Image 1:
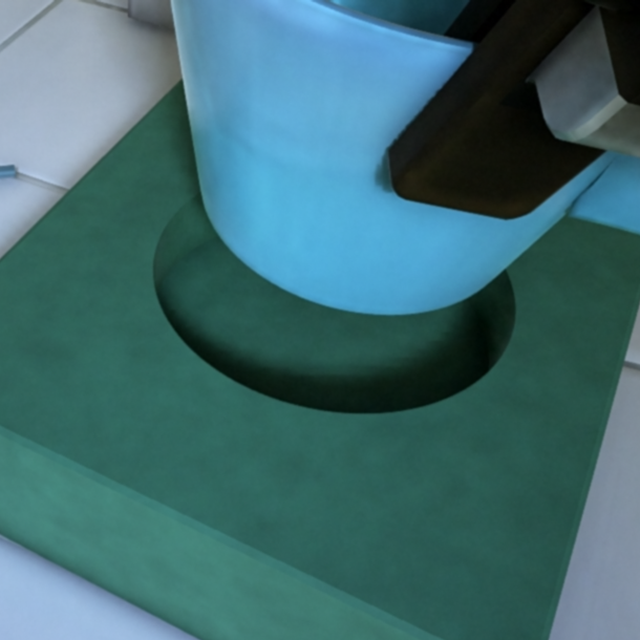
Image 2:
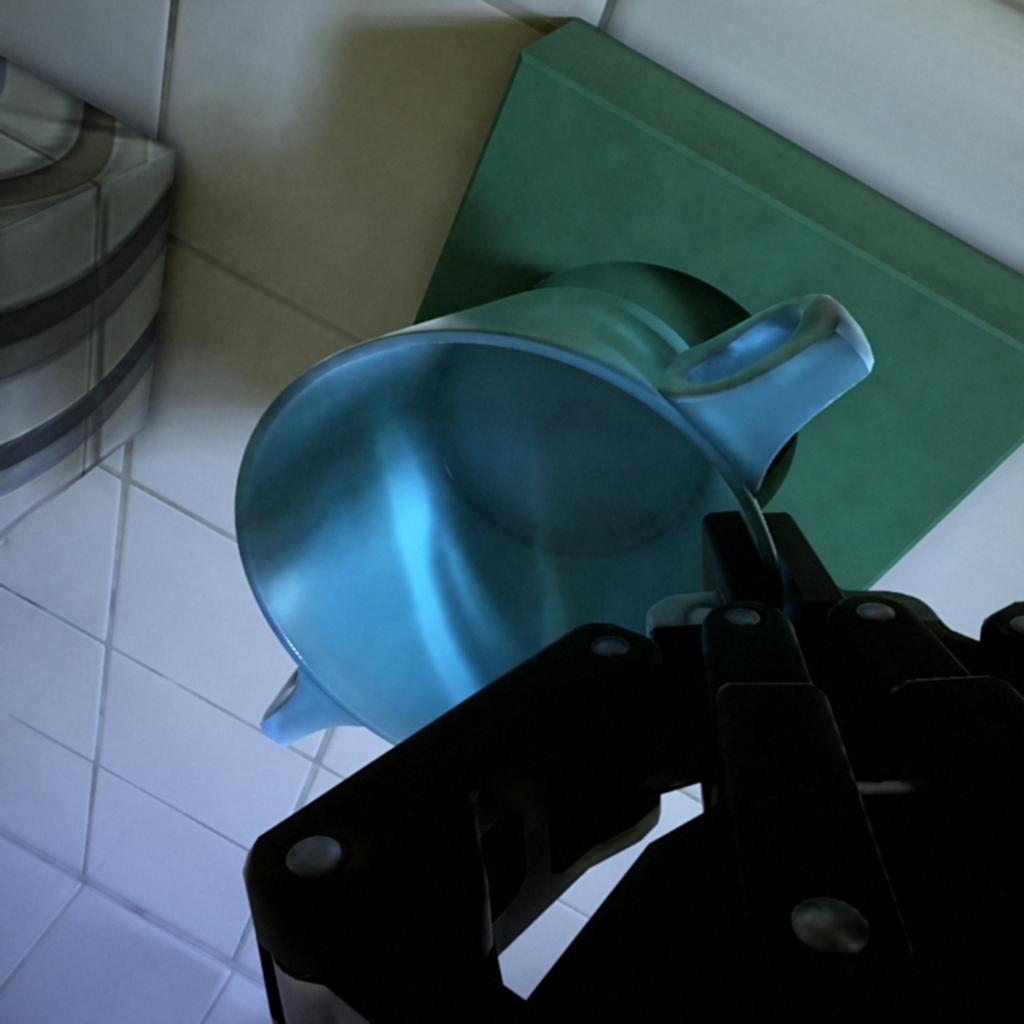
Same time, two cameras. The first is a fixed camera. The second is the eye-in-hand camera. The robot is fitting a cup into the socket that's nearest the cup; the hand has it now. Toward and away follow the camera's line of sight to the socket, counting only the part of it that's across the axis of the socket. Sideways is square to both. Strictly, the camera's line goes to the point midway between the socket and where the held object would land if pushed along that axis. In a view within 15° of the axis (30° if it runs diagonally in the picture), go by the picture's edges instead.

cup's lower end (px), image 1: (354, 201)
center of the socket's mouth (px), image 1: (331, 273)
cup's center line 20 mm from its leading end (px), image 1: (381, 122)
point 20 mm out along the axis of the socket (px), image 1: (350, 197)
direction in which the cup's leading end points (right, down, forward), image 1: [-0.06, 0.57, 0.82]
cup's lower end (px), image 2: (572, 423)
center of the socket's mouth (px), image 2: (628, 418)
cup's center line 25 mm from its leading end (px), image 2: (546, 479)
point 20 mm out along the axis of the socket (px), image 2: (605, 462)
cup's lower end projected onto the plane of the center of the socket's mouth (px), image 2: (586, 399)
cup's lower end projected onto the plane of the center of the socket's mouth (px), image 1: (343, 243)
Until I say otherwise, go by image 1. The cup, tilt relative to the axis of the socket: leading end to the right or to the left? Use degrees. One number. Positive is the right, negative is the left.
-4
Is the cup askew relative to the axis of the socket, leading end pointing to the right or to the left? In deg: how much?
4 degrees left
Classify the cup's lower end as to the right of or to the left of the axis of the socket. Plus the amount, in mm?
1 mm right
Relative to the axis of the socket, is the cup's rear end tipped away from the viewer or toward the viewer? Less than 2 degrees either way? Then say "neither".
toward
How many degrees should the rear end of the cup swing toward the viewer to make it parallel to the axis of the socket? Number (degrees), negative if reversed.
-3
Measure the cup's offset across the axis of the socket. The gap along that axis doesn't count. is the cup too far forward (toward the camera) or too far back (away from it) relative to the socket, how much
too far back, 11 mm
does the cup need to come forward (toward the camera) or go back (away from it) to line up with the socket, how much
forward, 11 mm
